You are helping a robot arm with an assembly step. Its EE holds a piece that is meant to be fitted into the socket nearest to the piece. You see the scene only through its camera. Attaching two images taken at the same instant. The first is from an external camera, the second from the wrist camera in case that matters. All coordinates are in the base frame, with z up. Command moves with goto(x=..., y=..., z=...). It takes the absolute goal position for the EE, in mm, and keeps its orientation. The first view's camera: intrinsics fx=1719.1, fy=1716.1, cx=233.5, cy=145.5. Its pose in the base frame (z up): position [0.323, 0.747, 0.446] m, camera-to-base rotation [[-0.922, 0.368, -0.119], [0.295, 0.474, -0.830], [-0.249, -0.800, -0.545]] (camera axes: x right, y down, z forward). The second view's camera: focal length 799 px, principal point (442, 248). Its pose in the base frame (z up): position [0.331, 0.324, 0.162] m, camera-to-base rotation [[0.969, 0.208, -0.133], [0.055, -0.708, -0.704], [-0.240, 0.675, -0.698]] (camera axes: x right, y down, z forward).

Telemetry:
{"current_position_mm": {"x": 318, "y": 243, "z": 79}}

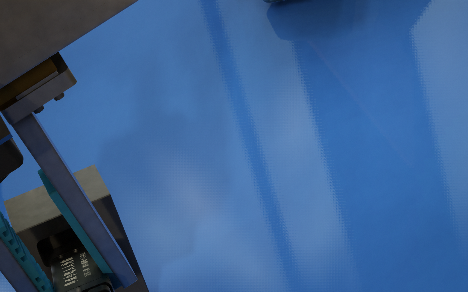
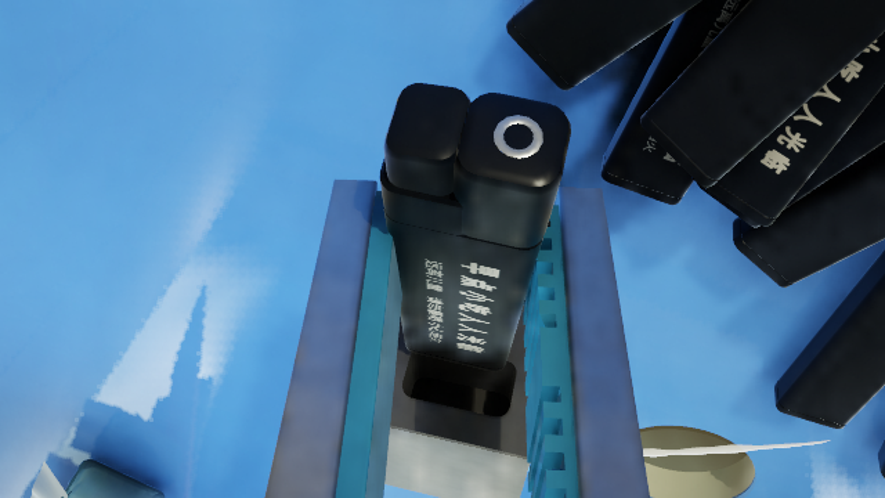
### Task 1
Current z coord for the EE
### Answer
79

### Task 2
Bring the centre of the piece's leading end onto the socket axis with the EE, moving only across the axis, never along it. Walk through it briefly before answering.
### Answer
Now at {"x": 318, "y": 243, "z": 79}
Move by {"x": 2, "y": -2, "z": 7}
x: 318 + 2 = 320
y: 243 - 2 = 241
z: 79 + 7 = 86
Answer: goto(x=320, y=241, z=86)

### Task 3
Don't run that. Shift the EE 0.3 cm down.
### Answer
goto(x=318, y=243, z=76)
